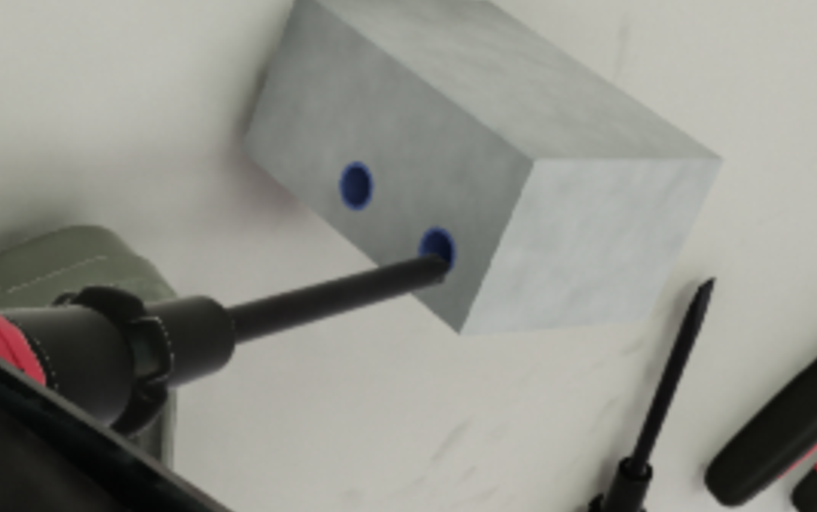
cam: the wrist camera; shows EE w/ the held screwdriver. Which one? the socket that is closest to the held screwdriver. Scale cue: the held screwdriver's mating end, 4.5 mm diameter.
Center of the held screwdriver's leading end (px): [446, 266]
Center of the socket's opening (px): [437, 252]
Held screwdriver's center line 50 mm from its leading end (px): [273, 314]
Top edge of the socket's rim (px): [436, 231]
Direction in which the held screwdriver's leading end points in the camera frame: [0.49, -0.15, 0.86]
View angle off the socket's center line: 44 degrees
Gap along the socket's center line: 0.0042 m
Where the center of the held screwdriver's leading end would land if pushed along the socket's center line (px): [466, 265]
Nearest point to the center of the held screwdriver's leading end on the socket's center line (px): [416, 253]
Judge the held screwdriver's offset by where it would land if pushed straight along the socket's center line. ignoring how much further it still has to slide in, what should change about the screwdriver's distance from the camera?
make it farther
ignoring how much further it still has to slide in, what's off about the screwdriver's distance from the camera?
it's too close
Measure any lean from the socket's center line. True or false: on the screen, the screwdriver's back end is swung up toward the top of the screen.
False
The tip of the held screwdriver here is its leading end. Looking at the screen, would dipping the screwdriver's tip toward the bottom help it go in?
Yes
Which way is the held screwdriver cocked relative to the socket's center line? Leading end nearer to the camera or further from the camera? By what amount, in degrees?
Further, 19 degrees
